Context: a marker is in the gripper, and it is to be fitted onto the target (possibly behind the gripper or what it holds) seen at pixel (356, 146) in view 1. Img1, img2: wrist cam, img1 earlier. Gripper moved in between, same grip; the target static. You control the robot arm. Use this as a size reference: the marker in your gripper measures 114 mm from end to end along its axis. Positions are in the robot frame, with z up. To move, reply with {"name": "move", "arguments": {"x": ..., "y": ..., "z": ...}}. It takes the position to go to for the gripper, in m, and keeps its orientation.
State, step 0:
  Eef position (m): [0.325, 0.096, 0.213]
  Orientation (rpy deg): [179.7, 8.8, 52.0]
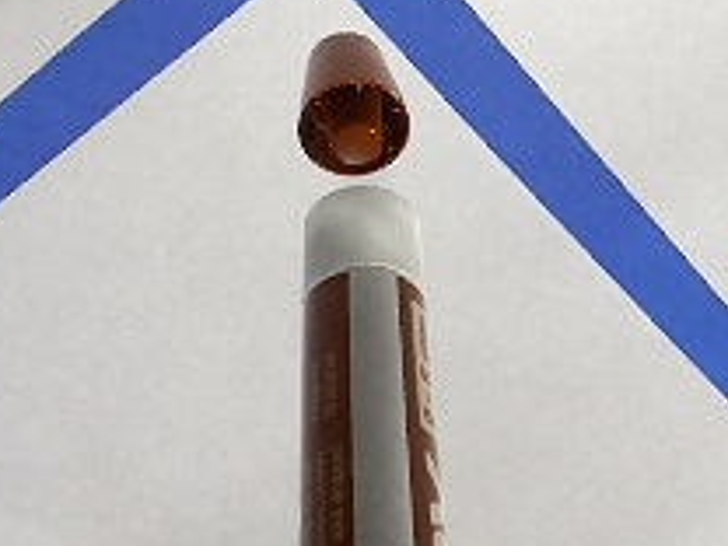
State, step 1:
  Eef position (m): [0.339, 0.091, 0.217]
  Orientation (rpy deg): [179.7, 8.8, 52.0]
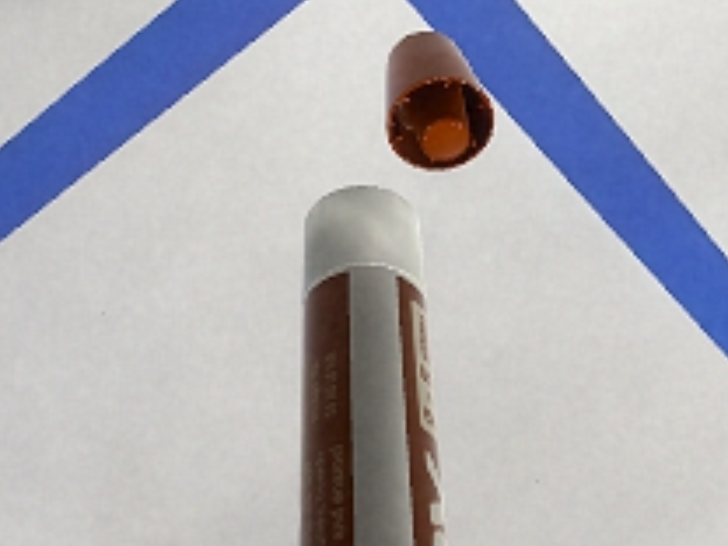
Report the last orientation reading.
[179.7, 8.8, 52.0]
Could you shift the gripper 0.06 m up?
{"name": "move", "arguments": {"x": 0.339, "y": 0.091, "z": 0.277}}
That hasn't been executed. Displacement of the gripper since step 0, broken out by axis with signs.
[0.014, -0.005, 0.004]
